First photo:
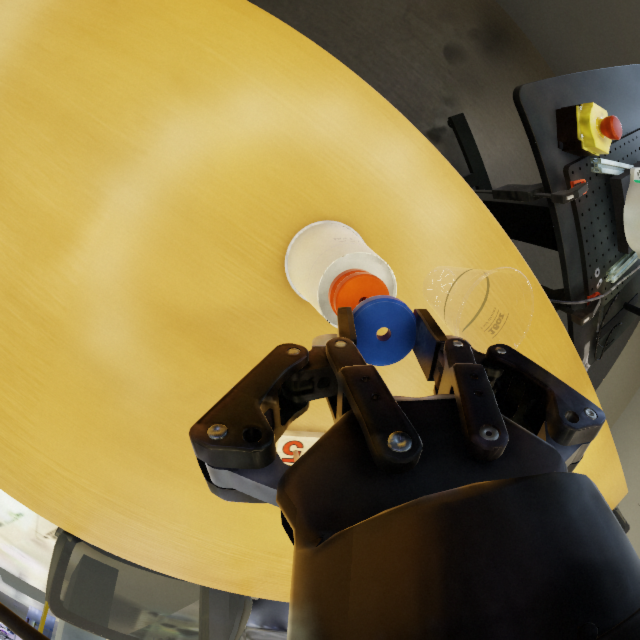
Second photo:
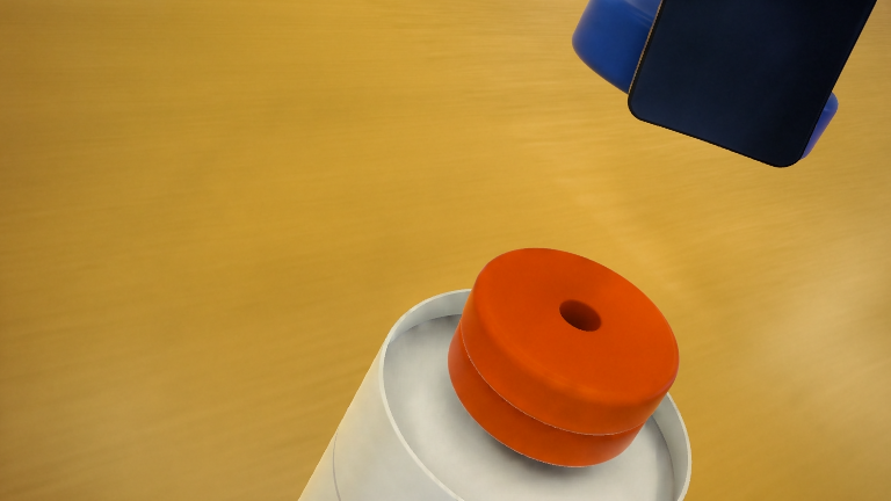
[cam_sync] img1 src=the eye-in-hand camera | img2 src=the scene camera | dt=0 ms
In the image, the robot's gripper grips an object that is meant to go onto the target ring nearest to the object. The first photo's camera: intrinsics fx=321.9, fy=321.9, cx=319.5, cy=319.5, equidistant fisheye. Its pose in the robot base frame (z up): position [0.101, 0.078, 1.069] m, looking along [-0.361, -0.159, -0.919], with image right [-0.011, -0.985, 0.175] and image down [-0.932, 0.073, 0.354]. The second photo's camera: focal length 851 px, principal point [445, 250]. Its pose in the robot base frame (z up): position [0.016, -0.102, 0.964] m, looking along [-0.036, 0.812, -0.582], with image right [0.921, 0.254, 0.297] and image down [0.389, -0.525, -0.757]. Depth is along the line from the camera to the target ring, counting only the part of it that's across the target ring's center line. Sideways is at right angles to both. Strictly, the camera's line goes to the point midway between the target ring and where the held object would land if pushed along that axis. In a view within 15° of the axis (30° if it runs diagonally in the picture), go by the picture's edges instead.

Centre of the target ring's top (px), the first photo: [364, 302]
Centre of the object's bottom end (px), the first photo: [380, 327]
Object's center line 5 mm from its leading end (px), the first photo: [382, 331]
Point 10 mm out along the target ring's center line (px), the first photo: [368, 307]
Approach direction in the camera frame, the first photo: [-0.17, -0.35, 0.92]
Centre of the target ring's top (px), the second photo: [581, 314]
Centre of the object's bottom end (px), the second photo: [683, 100]
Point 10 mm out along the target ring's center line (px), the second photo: [604, 270]
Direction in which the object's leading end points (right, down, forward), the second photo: [-0.38, 0.82, 0.42]
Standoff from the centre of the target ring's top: 40.3 mm
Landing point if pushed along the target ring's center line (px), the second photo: [576, 300]
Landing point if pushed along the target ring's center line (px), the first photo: [359, 304]
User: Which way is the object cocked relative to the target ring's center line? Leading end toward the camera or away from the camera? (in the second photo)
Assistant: Toward
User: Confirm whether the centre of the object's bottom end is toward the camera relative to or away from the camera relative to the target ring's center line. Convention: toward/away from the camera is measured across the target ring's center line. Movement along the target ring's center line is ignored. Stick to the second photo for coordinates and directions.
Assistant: Away
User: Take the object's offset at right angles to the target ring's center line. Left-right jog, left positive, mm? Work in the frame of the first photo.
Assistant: -3.2 mm
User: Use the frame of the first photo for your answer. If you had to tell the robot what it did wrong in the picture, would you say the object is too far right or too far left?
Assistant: I'd say it's too far left.
